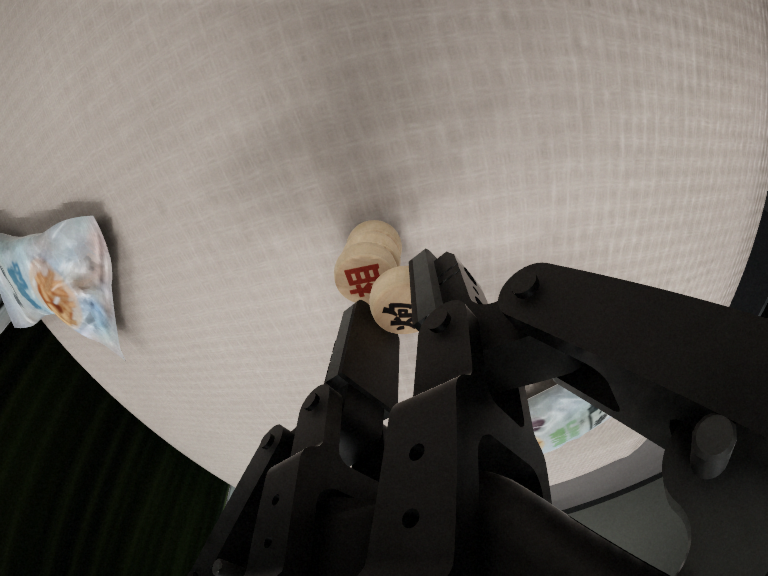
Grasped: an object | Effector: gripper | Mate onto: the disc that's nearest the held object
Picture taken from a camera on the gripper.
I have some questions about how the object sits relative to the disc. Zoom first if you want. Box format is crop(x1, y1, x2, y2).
crop(280, 170, 500, 390)
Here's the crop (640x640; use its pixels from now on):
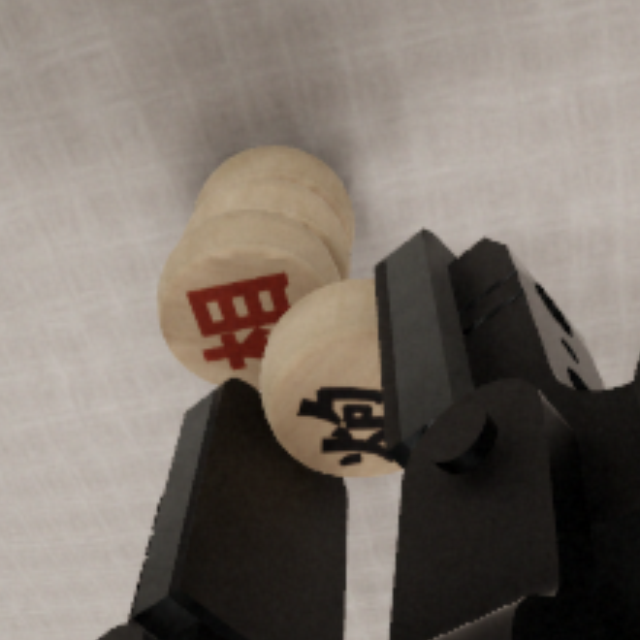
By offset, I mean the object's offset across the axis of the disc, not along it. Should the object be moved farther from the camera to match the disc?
Yes
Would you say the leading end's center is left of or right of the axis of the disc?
Right
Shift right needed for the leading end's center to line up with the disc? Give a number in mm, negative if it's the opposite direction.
-14.0
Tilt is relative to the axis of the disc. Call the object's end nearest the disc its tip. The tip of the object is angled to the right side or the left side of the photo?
It is angled to the left side.
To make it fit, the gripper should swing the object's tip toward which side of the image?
Right
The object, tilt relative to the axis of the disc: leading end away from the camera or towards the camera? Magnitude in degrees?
0°
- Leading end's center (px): [359, 352]
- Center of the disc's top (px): [247, 326]
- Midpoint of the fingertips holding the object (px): [360, 405]
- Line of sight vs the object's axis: 39°
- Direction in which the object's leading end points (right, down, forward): [-0.07, -0.61, 0.79]
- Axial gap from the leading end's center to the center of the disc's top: 6.3 mm
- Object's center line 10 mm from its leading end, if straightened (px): [363, 407]
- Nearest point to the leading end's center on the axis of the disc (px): [245, 357]
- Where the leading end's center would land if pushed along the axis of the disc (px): [357, 322]
